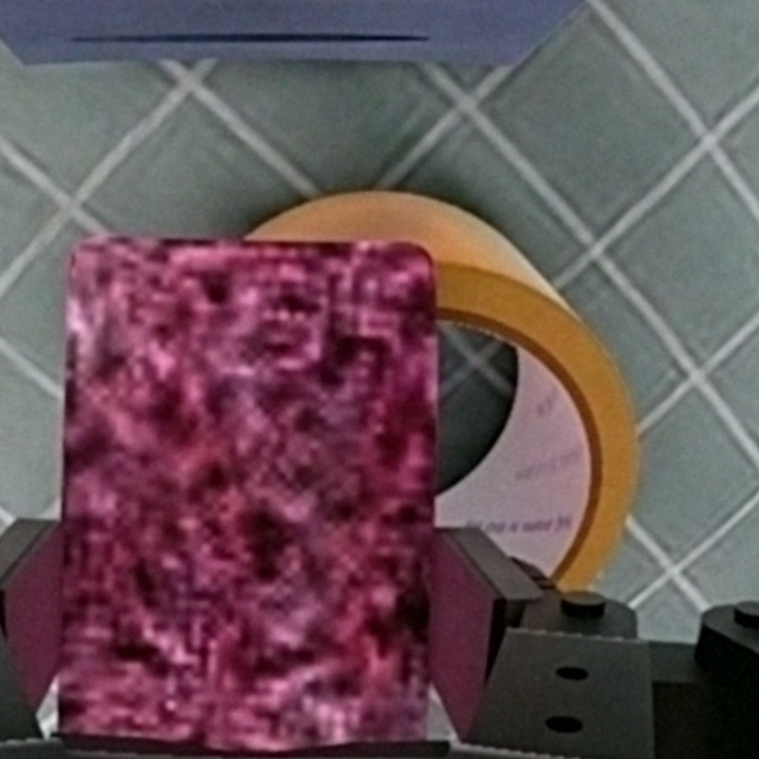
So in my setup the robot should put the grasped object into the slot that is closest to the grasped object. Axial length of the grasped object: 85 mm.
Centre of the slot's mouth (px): (250, 38)
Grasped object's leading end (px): (252, 239)
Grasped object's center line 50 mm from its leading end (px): (246, 574)
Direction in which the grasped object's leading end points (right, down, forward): [0.02, -0.99, 0.11]
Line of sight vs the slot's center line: 73.0°
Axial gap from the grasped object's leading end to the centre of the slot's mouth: 32.4 mm
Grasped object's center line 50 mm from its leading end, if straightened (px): (252, 563)
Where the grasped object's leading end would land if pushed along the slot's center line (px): (251, 33)

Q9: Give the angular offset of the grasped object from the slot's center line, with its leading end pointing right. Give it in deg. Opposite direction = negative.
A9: 0.8

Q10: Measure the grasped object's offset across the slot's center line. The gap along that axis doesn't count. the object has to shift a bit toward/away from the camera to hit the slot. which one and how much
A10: away, 2.6 mm

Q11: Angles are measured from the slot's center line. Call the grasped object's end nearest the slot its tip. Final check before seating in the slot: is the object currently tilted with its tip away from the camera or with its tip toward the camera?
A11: It is tilted with its tip 10.2° away from the camera.

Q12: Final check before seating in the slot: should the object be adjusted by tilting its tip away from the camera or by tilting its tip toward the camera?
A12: It should be adjusted by tilting its tip 10.2° toward the camera.
